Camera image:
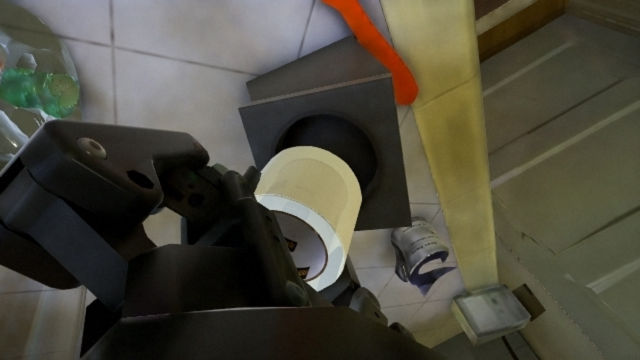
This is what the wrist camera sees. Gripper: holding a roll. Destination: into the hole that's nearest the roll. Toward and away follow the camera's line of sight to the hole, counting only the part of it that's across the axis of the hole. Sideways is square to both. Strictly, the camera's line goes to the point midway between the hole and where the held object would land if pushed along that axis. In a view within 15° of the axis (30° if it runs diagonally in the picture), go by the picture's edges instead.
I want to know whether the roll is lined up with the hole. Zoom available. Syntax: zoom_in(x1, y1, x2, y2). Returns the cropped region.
zoom_in(160, 70, 360, 270)
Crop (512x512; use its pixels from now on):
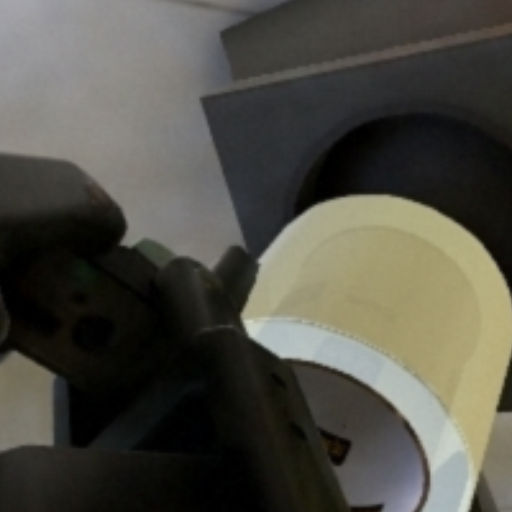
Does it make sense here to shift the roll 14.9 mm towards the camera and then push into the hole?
Not yet. Swing the roll's tail end 8° towards the camera, pivoting on its leading end. Then make that move, and slide it straight in.
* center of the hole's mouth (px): (421, 245)
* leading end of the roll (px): (386, 311)
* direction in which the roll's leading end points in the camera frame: [0.25, -0.51, 0.82]
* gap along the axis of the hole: 7.4 mm
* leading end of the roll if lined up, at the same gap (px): (414, 257)
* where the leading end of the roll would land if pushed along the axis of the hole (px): (394, 297)
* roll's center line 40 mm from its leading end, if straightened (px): (336, 407)
